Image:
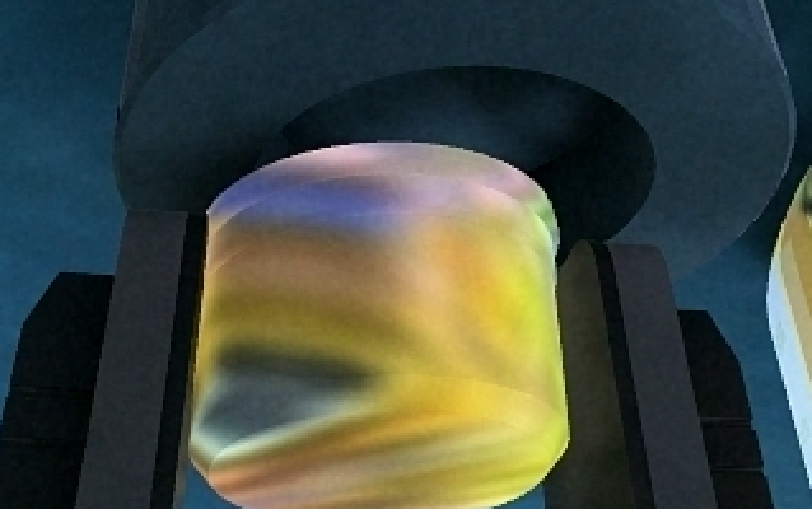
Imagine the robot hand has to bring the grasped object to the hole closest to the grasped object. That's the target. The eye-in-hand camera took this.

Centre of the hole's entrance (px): (452,195)
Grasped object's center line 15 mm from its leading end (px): (380,382)
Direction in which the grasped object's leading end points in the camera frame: [-0.03, -0.82, 0.57]
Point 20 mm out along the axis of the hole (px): (465,381)
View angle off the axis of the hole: 55.7°
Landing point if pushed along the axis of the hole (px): (377,209)
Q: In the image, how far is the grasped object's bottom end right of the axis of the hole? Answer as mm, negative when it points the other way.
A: -7.6
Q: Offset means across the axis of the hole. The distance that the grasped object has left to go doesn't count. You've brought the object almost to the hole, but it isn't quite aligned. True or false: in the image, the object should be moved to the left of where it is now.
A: False
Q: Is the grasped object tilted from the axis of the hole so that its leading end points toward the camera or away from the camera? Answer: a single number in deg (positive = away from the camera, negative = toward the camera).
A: -0.8
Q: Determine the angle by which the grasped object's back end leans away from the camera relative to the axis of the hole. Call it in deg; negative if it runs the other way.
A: 0.8
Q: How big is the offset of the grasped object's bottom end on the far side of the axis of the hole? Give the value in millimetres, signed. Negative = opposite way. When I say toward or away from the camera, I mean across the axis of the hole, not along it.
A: 2.0
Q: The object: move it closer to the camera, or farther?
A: Closer
